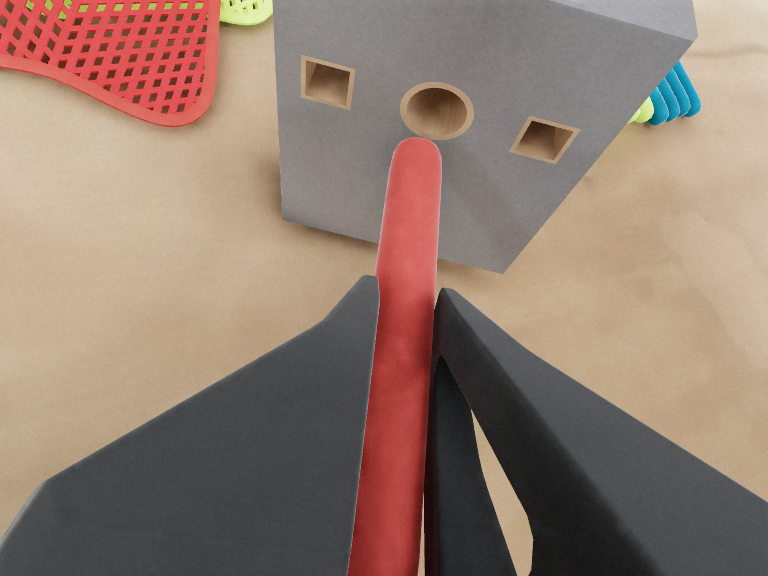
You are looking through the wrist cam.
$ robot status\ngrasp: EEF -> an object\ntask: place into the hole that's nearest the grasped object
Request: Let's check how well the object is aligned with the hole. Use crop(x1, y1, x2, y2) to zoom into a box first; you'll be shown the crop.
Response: crop(200, 40, 540, 380)
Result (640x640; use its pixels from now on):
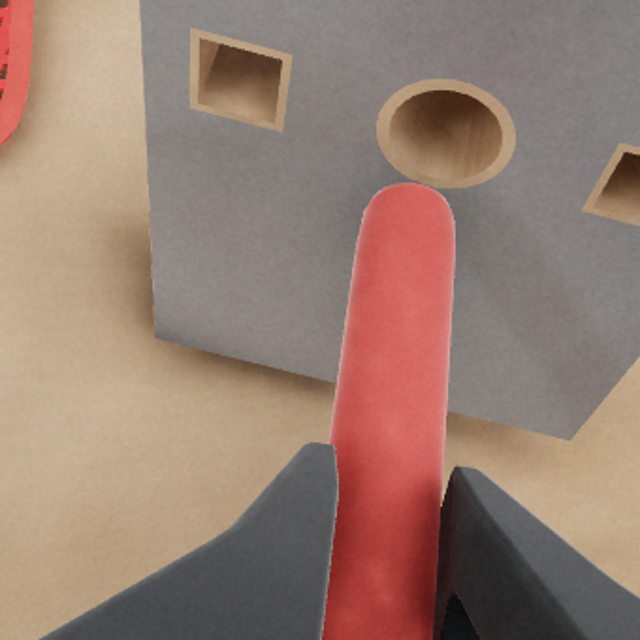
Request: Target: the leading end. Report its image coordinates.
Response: (409, 211)
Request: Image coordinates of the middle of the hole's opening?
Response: (445, 137)
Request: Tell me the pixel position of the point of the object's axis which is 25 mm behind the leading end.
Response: (394, 362)
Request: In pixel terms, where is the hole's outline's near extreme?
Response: (454, 91)
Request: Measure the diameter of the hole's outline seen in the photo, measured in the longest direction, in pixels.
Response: 115
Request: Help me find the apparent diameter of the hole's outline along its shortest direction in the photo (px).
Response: 89
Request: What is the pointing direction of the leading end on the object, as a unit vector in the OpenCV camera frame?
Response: [0.10, -0.87, 0.47]
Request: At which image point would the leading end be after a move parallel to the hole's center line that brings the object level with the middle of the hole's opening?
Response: (425, 135)
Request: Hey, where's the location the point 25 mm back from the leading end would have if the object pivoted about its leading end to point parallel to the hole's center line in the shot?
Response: (378, 363)
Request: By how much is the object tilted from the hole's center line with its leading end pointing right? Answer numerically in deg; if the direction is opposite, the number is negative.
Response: -5
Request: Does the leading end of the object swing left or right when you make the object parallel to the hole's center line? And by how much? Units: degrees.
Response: 5 degrees right
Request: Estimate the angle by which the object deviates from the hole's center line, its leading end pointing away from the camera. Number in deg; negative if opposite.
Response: 2
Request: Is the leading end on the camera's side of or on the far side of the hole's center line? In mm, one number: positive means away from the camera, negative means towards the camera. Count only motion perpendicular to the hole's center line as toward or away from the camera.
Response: 0
